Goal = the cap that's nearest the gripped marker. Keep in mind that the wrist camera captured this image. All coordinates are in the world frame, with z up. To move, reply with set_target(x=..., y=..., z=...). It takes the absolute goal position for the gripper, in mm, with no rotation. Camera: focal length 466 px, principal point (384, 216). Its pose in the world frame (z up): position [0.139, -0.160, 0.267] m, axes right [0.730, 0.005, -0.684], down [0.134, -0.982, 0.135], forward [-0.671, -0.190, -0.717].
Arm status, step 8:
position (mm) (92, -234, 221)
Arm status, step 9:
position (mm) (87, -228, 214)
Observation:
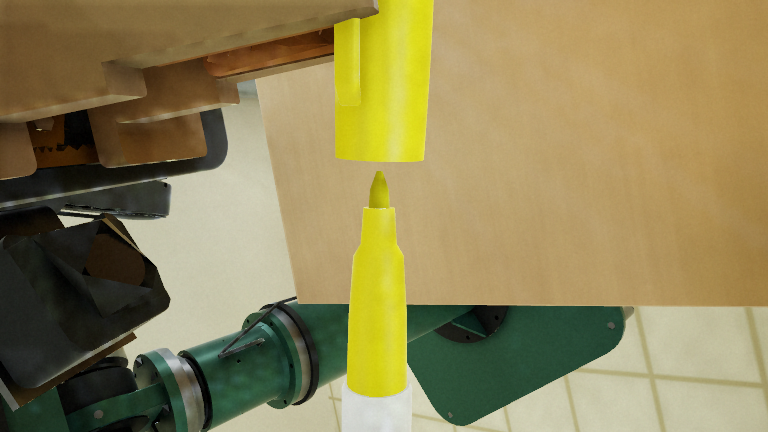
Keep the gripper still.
set_target(x=87, y=-228, z=214)
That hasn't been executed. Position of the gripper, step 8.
(92, -234, 221)
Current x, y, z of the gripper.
(87, -228, 214)
